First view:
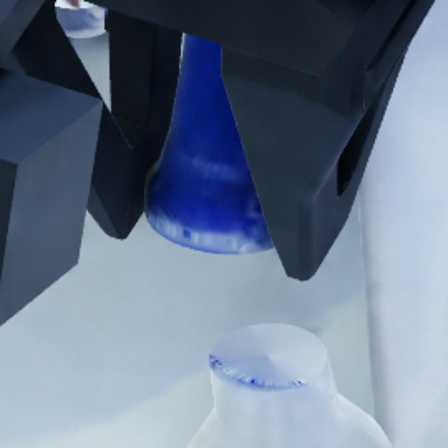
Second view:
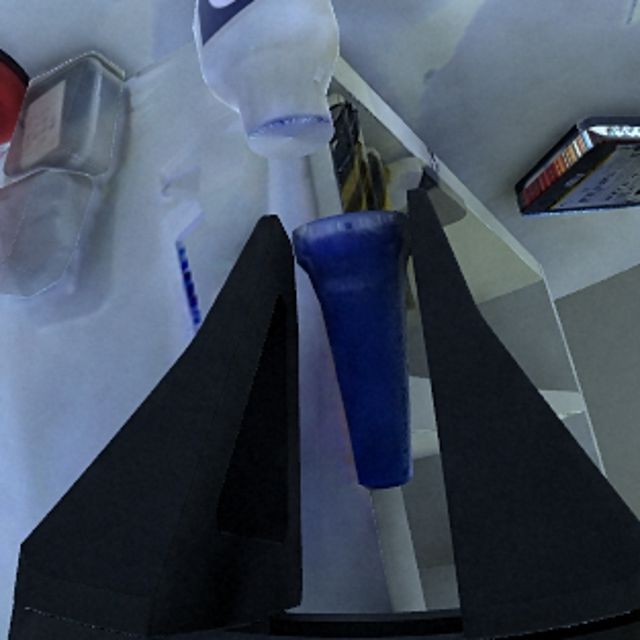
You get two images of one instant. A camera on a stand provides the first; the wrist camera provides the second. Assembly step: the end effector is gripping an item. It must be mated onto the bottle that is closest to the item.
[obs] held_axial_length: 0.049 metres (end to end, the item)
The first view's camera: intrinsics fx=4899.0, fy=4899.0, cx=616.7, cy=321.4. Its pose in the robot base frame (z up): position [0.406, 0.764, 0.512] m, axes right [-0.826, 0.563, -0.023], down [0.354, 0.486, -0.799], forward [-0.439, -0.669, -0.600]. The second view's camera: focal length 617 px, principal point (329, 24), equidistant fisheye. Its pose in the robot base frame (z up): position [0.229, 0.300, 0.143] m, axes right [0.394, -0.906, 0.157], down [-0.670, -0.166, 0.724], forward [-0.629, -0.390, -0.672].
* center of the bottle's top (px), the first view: (268, 356)
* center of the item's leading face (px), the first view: (220, 219)
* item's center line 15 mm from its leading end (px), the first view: (225, 128)
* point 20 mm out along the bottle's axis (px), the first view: (259, 247)
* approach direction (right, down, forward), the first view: [0.02, 0.80, 0.60]
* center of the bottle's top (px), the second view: (290, 138)
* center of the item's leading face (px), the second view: (350, 226)
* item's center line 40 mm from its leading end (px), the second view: (382, 434)
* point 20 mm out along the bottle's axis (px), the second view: (304, 227)
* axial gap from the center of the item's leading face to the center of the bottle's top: 20.2 mm
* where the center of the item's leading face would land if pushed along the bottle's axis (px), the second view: (333, 139)
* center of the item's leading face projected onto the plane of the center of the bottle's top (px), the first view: (230, 329)
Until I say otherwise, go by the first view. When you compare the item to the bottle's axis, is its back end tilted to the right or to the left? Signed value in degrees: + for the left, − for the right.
-7
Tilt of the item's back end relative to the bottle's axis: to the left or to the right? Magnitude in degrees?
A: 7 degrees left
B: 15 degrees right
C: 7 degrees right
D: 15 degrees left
C
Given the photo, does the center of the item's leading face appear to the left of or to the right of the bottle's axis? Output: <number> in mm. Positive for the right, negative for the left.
-5.3
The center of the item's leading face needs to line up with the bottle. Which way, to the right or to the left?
right
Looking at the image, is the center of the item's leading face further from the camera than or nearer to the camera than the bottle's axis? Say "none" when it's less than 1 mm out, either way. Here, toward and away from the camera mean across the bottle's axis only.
further
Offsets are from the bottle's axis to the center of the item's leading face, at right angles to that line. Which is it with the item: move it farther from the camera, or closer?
Move it closer to the camera, 7.5 mm.
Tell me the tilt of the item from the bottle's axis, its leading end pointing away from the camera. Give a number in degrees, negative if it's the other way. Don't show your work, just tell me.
-7
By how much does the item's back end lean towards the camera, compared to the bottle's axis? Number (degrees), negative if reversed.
-7
